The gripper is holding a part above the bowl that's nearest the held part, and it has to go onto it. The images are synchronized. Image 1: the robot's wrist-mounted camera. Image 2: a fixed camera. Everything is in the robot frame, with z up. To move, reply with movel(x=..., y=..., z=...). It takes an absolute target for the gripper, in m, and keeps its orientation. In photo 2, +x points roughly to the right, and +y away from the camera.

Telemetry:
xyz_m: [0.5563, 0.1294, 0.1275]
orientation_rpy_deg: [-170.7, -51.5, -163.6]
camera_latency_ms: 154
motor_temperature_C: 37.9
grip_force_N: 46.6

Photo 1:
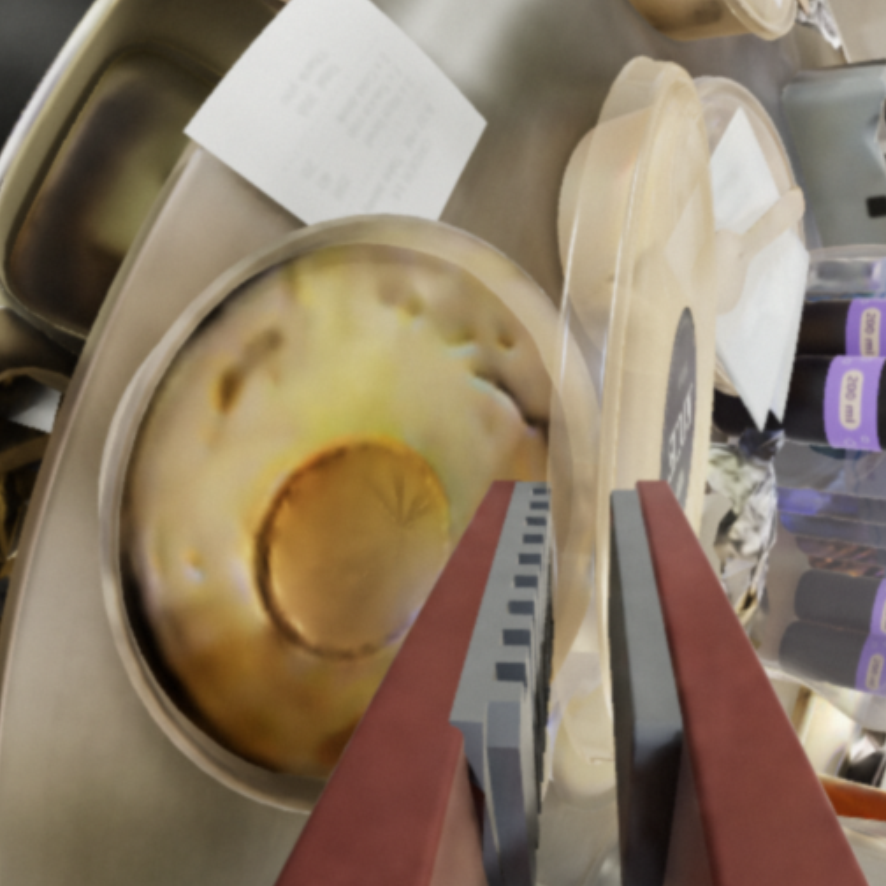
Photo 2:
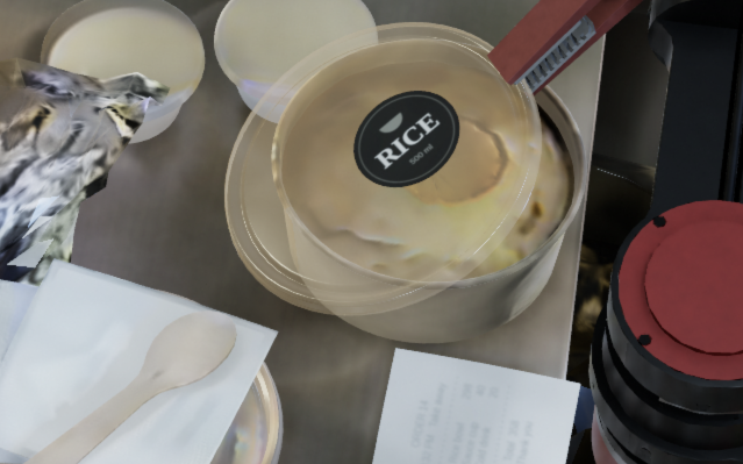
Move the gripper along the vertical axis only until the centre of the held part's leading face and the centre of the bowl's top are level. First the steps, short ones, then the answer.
Now at [0.5563, 0.1294, 0.1275]
Move by [0.0000, 0.0000, -0.0409]
x: 0.5563 + 0.0000 = 0.5563
y: 0.1294 + 0.0000 = 0.1294
z: 0.1275 - 0.0409 = 0.0866
=> movel(x=0.5563, y=0.1294, z=0.0866)

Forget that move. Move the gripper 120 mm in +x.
movel(x=0.6763, y=0.1294, z=0.1275)
